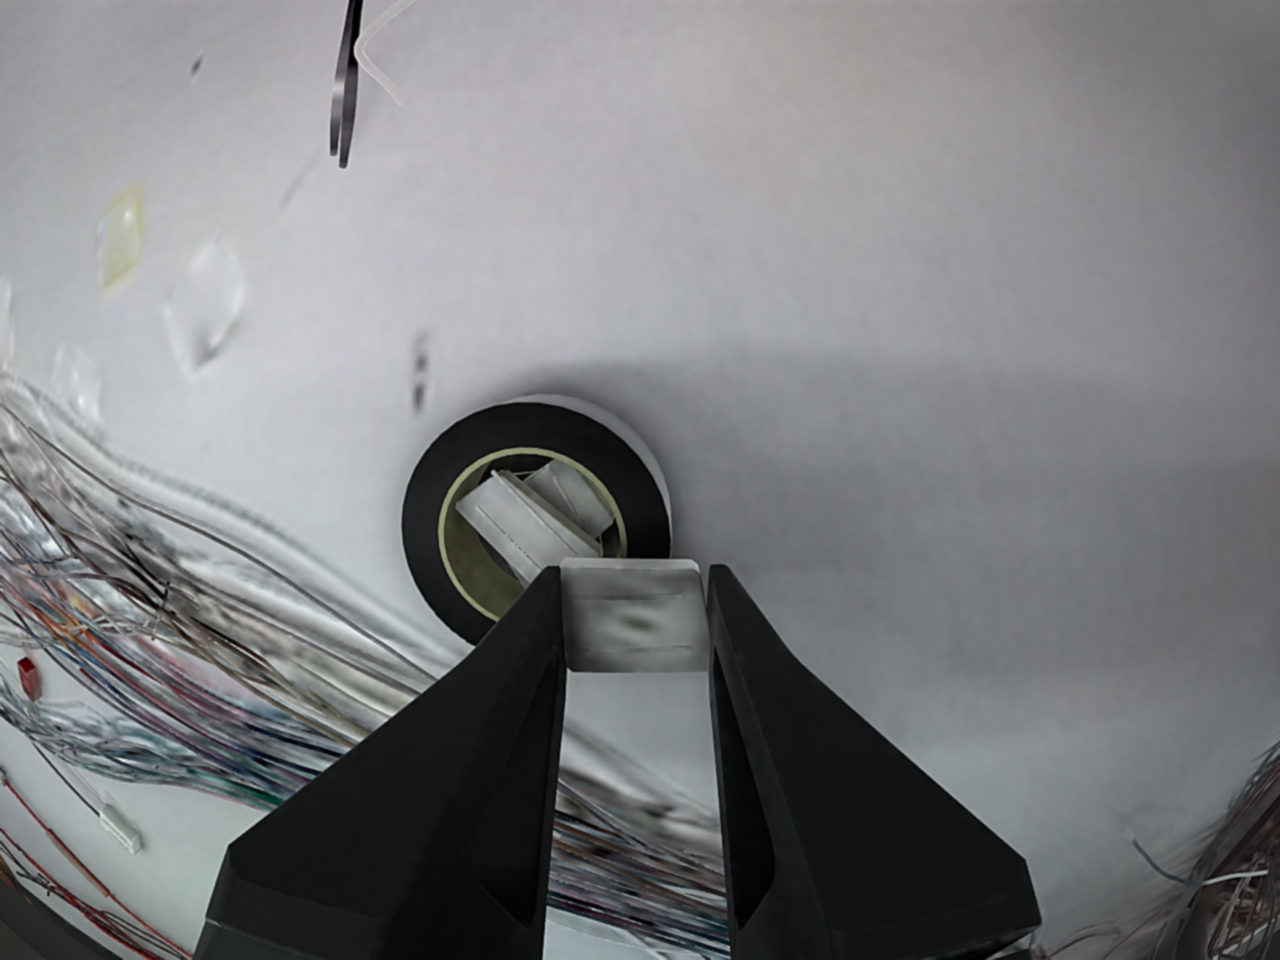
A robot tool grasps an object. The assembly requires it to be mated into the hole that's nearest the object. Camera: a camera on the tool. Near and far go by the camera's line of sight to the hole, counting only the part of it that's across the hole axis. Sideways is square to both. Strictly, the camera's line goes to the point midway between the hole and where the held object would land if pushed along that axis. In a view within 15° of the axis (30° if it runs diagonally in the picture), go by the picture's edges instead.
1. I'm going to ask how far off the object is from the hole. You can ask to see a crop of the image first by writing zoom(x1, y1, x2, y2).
zoom(240, 340, 820, 920)
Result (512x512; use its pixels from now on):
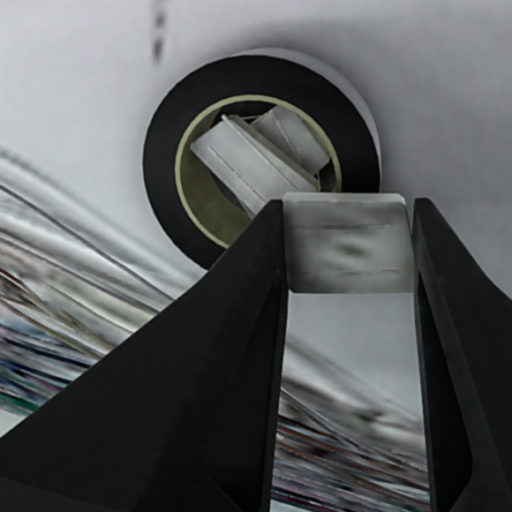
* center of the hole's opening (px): (255, 180)
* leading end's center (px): (351, 236)
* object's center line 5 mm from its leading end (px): (350, 243)
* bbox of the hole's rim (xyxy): [180, 99, 336, 252]
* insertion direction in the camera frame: [0.04, -0.21, 0.98]
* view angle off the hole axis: 23 degrees
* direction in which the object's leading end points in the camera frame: [0.03, -0.07, 1.00]
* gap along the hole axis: 7 mm
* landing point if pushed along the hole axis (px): (352, 224)
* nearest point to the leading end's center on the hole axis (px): (248, 189)

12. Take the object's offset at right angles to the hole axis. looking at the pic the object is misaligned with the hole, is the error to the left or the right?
to the right

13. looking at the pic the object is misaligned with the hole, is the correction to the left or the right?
to the left

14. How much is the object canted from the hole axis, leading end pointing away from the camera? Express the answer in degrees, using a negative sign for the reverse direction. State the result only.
8

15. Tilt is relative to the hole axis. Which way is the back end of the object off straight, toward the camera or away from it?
Toward the camera, by 8°.

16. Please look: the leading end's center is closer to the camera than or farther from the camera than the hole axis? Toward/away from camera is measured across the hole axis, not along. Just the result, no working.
farther

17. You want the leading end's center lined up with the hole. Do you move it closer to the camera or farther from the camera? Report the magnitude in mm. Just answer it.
closer, 2 mm
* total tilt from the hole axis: 8 degrees
